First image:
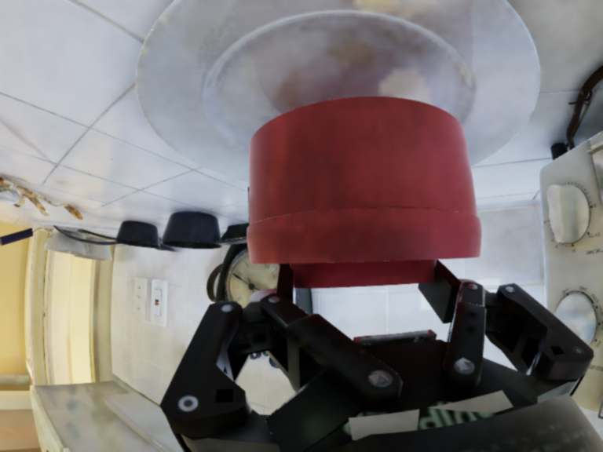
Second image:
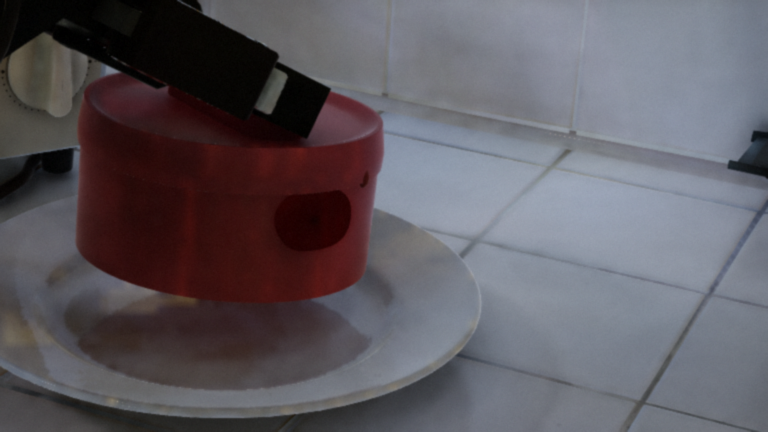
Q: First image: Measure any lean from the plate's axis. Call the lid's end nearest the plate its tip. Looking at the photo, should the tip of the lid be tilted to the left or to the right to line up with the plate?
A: To the right.
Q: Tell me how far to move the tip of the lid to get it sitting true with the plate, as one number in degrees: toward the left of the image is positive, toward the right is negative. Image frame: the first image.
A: -2°
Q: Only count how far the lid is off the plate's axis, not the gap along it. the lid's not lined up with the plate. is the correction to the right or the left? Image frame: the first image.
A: to the left
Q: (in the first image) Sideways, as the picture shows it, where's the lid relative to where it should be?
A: Too far right
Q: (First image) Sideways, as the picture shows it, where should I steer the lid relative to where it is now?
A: Further left
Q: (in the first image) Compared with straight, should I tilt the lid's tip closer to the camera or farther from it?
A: Farther from the camera.
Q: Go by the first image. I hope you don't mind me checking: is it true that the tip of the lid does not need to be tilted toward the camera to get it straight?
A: Yes
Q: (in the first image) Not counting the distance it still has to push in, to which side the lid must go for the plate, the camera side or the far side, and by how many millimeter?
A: To the camera side, 10 mm.
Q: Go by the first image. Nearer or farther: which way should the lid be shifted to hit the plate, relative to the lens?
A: Nearer
